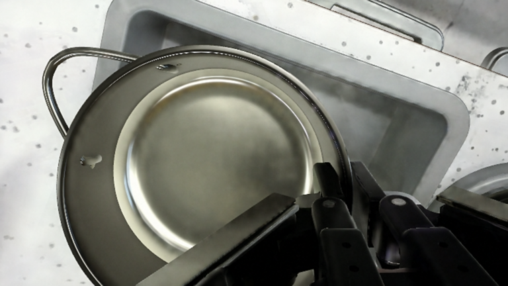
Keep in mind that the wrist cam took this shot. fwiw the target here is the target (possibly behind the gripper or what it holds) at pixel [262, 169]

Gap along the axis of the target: 39.7 mm
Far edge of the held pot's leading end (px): [215, 252]
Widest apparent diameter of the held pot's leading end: 173 px
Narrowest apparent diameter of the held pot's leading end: 167 px
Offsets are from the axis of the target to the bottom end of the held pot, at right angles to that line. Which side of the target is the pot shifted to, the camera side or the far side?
The camera side, 15.5 mm.
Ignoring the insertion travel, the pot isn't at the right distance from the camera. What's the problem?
It's too close to the camera.
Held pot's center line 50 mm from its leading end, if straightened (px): [212, 215]
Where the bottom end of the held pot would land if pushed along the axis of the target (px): [226, 146]
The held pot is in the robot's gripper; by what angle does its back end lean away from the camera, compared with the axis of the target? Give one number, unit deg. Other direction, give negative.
-13
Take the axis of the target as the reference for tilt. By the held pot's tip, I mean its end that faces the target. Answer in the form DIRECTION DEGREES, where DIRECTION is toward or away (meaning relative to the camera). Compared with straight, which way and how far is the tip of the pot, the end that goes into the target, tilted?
away 13
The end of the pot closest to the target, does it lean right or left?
It leans right.
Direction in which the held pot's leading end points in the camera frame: [0.04, -0.12, 0.99]
